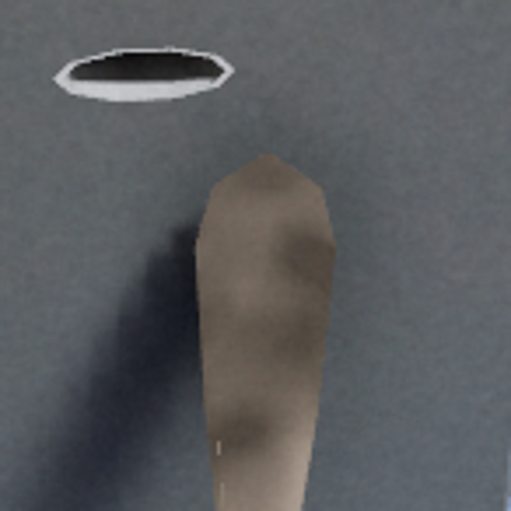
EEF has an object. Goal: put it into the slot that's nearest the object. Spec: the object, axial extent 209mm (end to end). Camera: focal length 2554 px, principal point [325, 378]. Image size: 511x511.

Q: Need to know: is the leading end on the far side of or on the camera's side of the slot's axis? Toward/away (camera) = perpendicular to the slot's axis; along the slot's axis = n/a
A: Far side
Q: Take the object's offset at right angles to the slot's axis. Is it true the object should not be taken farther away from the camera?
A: Yes
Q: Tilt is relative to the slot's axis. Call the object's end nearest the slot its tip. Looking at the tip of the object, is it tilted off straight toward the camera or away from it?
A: Toward
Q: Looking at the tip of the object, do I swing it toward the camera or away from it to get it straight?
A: Away
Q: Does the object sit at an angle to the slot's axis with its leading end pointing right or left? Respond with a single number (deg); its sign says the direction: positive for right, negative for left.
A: 7.5
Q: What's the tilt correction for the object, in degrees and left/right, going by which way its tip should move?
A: 7.5° left
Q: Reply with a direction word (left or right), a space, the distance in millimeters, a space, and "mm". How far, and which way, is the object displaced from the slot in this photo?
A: right 7.7 mm
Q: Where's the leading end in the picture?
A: [267, 157]
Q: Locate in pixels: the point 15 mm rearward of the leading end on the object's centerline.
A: [264, 310]
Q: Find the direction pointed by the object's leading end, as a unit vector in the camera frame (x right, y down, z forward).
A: [0.00, -0.74, 0.68]
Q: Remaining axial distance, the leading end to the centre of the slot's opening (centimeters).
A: 0.29 cm
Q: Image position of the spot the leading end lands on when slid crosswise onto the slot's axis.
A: [147, 97]
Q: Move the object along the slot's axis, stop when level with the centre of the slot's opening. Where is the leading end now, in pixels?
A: [263, 134]
